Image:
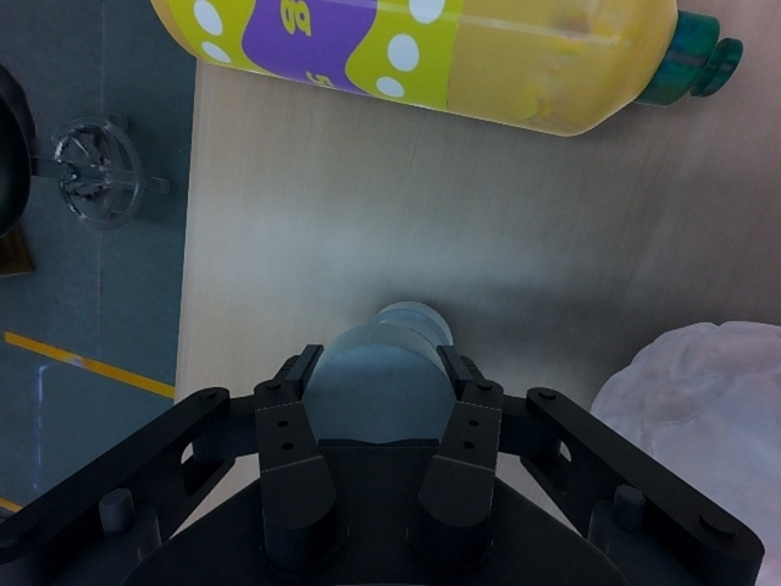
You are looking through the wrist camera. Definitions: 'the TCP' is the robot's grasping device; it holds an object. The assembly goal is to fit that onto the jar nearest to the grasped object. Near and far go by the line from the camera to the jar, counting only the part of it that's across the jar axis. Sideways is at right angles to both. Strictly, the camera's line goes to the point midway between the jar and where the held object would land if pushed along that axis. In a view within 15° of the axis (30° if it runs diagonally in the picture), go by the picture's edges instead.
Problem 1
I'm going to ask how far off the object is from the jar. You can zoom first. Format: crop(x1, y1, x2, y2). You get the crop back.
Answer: crop(250, 270, 470, 490)
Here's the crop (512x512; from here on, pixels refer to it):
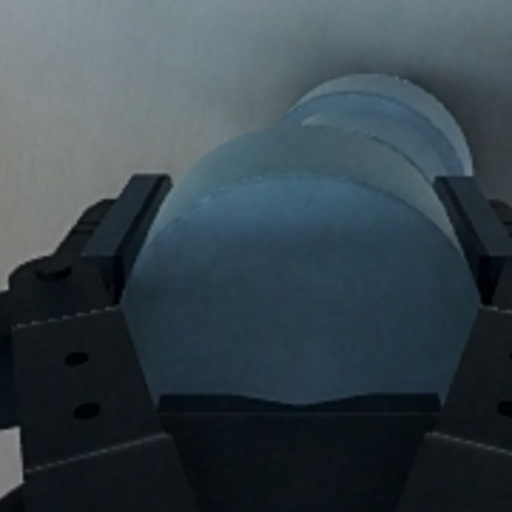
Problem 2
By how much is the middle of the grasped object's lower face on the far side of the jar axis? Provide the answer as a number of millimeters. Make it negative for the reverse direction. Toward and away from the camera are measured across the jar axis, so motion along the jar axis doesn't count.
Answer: -5.0
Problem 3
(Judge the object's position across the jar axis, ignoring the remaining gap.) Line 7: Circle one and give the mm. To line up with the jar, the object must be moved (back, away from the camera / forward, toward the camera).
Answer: Back, away from the camera, 5.0 mm
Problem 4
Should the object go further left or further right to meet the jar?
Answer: right
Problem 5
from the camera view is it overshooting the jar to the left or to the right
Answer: to the left
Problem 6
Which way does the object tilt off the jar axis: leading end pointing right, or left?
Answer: left
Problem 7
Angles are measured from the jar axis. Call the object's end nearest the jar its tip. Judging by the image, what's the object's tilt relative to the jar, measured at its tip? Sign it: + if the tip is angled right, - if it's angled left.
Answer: -13.3°
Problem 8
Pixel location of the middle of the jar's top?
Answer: [341, 228]
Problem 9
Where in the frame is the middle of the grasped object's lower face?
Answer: [302, 272]
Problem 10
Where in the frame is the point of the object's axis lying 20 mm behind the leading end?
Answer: [301, 337]
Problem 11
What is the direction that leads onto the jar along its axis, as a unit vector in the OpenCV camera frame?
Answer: [0.22, -0.18, 0.96]
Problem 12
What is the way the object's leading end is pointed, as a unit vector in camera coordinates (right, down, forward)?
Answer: [-0.02, -0.21, 0.98]
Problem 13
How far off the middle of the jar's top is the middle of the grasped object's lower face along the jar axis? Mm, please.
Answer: 32.3 mm
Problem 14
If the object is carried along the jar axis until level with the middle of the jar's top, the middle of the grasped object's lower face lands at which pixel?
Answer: [340, 203]
